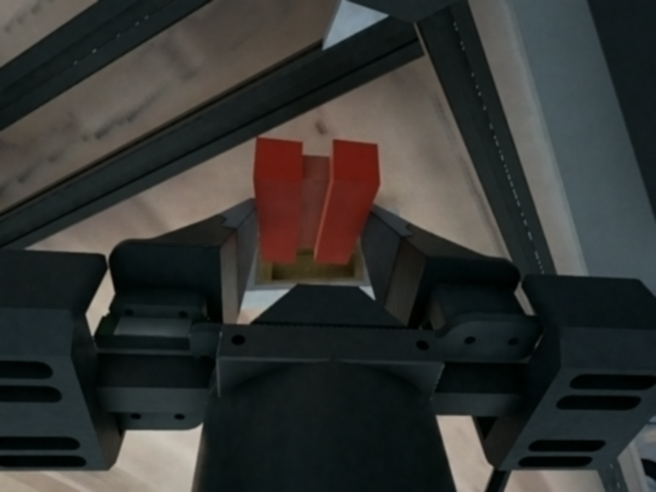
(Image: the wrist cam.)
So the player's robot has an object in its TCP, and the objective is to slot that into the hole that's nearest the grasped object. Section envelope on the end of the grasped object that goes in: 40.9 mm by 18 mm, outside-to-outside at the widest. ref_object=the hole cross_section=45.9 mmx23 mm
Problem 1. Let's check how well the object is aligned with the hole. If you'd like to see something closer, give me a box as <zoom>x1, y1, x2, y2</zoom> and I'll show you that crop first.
<zoom>180, 110, 390, 320</zoom>
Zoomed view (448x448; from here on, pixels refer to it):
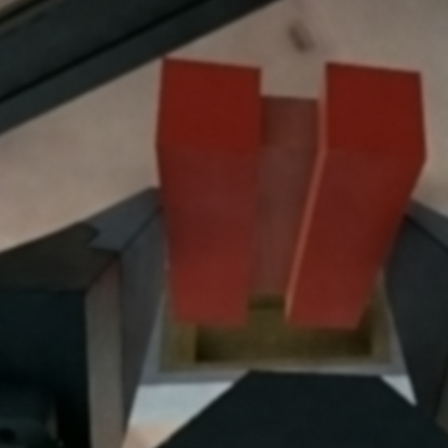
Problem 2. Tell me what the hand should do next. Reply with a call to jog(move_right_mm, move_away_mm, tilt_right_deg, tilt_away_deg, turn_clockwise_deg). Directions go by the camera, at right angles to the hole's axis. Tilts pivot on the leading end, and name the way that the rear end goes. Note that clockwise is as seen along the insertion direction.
jog(0.4, 2.3, -11, 3, 0)
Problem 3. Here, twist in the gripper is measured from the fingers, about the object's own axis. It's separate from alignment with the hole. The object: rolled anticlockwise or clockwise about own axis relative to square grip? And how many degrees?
0 degrees
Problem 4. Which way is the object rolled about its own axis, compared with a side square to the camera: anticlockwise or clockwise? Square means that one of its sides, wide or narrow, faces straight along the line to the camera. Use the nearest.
anticlockwise
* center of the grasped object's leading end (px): (265, 290)
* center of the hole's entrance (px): (274, 315)
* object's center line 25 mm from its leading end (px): (274, 233)
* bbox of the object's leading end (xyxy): [173, 251, 354, 331]
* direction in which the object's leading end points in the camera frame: [-0.11, 0.46, 0.88]
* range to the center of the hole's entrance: 23.9 cm
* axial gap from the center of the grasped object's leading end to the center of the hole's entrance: 17 mm
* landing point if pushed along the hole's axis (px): (275, 324)
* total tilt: 11 degrees
